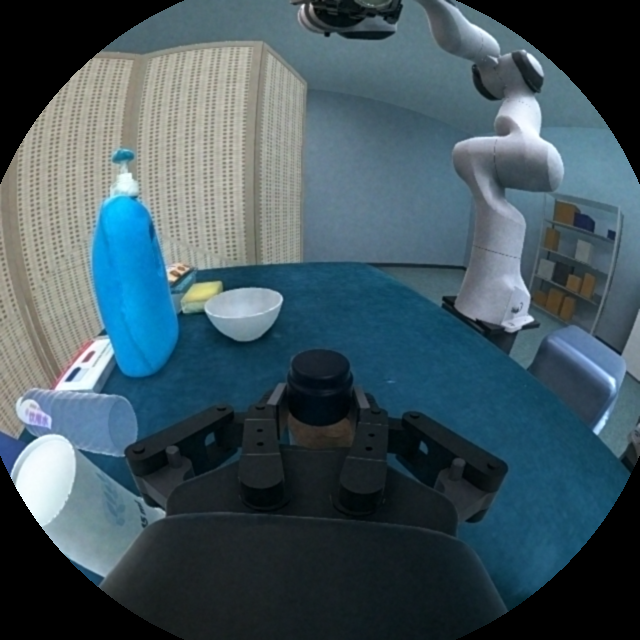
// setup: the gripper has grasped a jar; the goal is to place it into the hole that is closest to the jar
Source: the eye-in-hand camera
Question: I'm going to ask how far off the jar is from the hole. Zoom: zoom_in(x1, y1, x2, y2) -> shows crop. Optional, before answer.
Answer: zoom_in(170, 330, 370, 530)
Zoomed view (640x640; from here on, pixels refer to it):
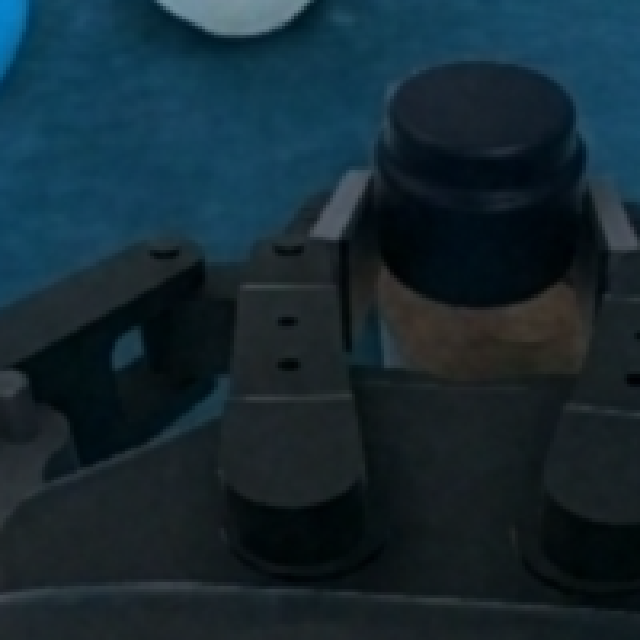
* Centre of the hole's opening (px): (524, 277)
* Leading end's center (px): (476, 246)
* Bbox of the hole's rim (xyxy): [442, 221, 605, 342]
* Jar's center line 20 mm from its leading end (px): (479, 166)
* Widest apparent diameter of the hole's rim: 163 px
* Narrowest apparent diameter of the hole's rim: 120 px
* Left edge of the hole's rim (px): (443, 272)
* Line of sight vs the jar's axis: 50°
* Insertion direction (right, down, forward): [-0.02, 0.90, 0.44]
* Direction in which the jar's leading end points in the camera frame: [-0.03, 0.94, 0.33]
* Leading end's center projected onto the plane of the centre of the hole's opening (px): (474, 339)
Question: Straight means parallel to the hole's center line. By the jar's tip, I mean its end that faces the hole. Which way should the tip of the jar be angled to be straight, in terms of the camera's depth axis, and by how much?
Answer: Away from the camera, 7°
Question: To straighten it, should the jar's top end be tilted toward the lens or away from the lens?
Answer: Toward the lens, 7 degrees.
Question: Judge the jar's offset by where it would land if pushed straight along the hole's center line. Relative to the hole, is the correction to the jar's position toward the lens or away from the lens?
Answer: Away from the lens
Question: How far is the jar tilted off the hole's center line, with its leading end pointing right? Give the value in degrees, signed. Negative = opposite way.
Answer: 0
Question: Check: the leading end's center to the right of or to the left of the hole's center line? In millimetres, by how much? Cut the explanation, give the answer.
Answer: Left, 11.1 mm
